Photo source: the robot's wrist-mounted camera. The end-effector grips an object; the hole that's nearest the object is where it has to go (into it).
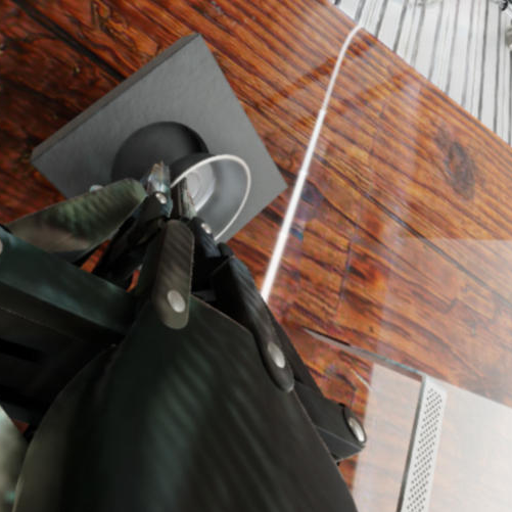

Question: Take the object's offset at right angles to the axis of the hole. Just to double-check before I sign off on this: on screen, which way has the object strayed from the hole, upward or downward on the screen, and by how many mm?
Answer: Downward, 8.3 mm
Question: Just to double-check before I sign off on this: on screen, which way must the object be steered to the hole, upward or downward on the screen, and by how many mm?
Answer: Upward, 8.3 mm
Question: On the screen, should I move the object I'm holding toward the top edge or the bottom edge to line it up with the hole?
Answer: top
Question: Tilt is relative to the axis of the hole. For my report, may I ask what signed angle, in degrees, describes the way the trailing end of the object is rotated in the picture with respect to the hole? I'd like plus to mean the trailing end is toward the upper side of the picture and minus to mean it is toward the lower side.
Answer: -18°
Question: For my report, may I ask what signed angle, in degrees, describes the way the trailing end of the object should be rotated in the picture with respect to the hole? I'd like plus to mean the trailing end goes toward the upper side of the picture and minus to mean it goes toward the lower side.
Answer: +18°
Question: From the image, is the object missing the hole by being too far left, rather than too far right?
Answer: No
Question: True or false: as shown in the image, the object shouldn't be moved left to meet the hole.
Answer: False
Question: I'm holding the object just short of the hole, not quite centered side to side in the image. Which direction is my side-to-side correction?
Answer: Leftward.
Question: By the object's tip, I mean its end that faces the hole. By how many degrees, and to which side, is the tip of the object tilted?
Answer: 14° to the left
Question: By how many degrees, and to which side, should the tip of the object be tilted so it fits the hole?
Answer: 14° to the right
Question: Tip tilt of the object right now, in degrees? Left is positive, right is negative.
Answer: +14°
